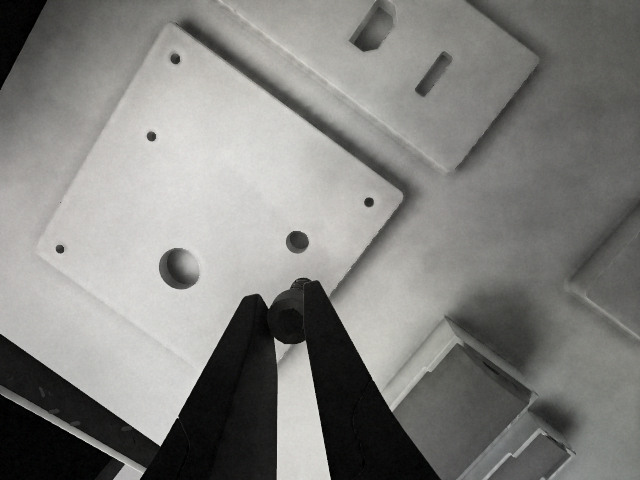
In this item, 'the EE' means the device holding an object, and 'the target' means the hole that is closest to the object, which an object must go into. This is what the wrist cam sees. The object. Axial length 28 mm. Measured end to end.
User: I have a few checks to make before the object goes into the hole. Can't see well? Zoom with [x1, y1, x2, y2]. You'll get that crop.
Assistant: [260, 200, 390, 330]
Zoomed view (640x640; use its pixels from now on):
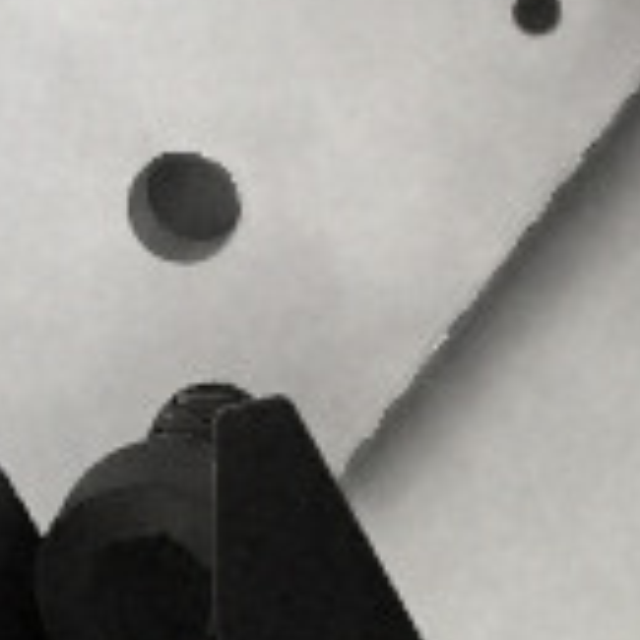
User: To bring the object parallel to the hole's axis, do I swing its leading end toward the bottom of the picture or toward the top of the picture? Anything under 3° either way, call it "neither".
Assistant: neither
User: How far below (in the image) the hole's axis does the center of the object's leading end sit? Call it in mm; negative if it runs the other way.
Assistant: 10
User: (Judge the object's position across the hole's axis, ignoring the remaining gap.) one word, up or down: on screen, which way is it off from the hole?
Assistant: down
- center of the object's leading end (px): (214, 439)
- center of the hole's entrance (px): (184, 207)
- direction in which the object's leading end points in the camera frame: [0.08, -0.18, 0.98]
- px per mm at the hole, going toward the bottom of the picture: 12.4
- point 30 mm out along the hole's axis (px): (121, 285)
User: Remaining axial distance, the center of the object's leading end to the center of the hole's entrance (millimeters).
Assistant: Hard to tell from nearly end-on: about 28 to 46 mm. A side view would help.
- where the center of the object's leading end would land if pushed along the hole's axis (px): (262, 330)
